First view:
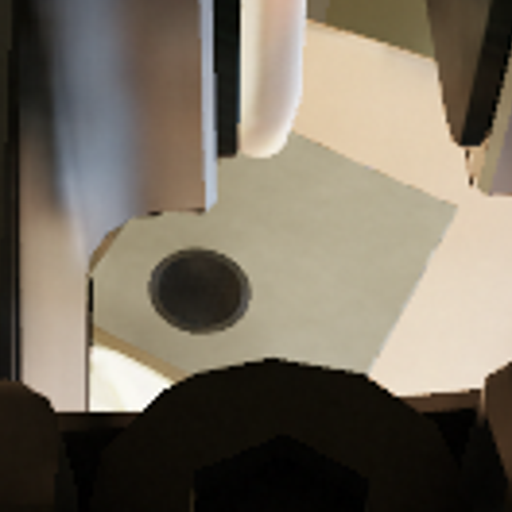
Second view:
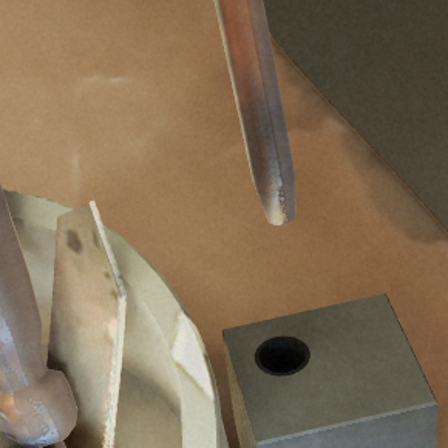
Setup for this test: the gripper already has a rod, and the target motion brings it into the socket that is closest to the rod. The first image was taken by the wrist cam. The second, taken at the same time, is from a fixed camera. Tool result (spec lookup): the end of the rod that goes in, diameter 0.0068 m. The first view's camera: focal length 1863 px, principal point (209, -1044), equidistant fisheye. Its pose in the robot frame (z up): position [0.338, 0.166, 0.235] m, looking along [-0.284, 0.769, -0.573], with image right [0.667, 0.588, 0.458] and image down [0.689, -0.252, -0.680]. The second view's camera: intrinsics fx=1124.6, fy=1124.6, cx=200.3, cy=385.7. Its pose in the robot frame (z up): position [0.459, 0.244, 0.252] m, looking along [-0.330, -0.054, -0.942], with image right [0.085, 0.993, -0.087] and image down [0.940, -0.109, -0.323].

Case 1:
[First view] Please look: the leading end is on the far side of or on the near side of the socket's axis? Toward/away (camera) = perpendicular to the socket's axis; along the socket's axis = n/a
Far side

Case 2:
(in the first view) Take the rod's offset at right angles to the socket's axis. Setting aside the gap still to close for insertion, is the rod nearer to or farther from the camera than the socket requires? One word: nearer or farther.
farther

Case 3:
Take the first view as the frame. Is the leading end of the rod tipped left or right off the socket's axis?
Right
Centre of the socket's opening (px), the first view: (199, 290)
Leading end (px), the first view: (259, 134)
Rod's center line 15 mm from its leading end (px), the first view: (260, 51)
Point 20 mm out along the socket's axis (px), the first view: (232, 209)
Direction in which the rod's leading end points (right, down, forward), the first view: [0.01, 0.91, 0.41]
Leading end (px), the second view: (281, 217)
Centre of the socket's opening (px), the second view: (282, 355)
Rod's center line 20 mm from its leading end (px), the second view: (260, 106)
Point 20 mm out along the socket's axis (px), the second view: (275, 275)
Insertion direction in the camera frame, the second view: [0.11, 0.67, 0.73]
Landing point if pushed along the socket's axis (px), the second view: (292, 351)
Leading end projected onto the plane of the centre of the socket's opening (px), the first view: (205, 274)
